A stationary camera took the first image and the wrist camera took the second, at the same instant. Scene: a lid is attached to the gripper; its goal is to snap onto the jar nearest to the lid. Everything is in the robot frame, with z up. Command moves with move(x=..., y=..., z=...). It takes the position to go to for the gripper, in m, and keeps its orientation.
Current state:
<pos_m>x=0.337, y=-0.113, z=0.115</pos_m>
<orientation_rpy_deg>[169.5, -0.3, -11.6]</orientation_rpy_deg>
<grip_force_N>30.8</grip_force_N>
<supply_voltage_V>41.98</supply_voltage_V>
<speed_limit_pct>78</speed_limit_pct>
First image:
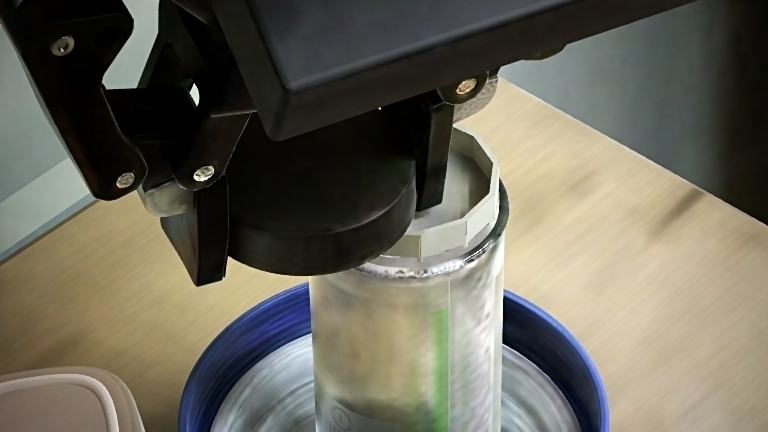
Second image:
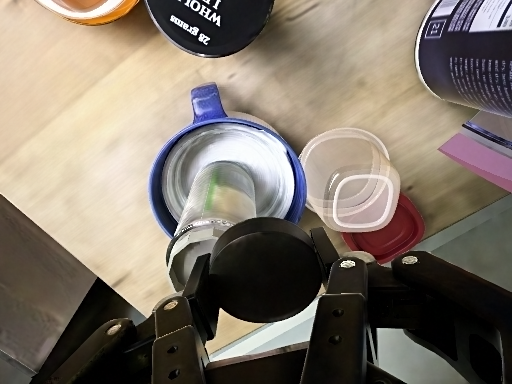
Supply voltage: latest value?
41.98 V
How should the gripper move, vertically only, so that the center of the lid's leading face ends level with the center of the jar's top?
move(x=0.337, y=-0.113, z=0.112)
